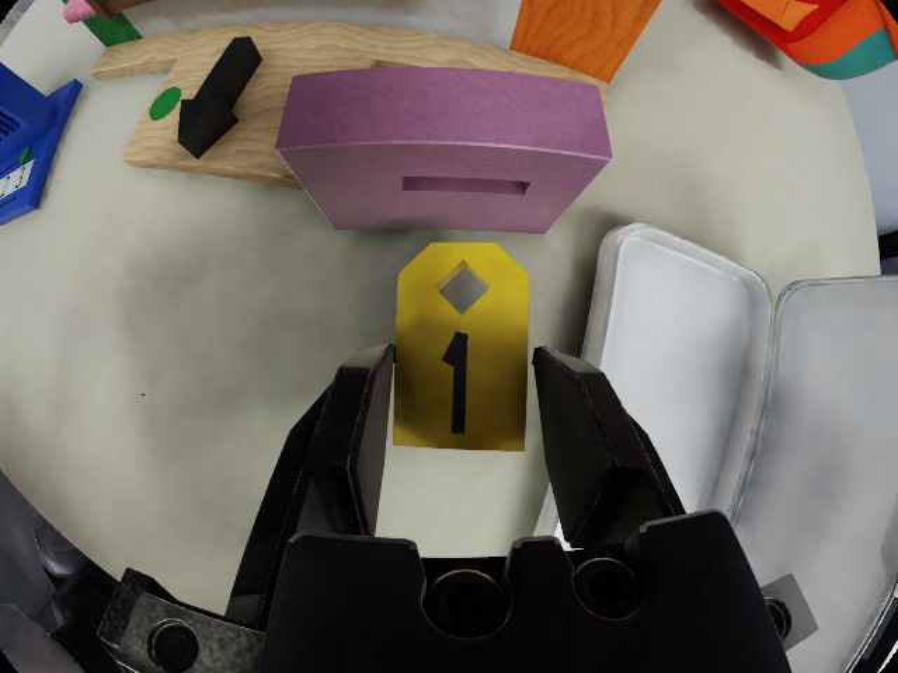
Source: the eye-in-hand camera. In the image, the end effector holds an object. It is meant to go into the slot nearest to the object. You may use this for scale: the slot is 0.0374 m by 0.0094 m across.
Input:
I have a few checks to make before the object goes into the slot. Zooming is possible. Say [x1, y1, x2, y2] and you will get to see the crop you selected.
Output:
[220, 100, 690, 570]
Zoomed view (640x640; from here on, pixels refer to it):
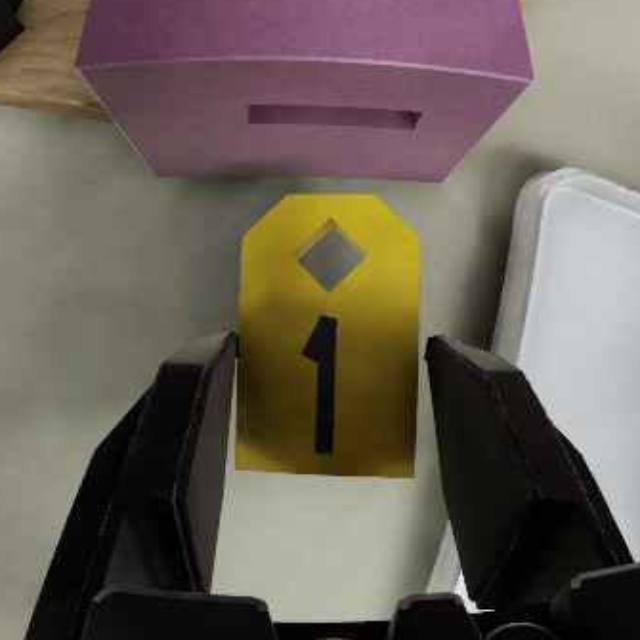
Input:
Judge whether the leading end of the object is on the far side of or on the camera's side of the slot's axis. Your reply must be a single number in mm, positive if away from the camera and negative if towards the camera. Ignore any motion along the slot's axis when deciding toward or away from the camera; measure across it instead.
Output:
+2.8
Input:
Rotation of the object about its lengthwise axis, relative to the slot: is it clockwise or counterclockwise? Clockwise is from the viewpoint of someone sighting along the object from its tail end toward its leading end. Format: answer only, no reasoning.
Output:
Counterclockwise
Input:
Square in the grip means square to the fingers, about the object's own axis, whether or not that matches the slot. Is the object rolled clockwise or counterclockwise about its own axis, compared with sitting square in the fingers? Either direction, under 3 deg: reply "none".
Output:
Counterclockwise
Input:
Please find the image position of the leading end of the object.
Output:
(332,198)
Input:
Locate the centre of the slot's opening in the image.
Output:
(333,116)
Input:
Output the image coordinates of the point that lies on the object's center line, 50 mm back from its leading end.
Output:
(325,438)
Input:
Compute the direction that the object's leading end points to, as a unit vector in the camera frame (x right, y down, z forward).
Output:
[0.03, -1.00, 0.07]
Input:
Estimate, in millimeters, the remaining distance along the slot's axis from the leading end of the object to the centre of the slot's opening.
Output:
18.2 mm
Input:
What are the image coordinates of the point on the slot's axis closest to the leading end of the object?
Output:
(333,194)
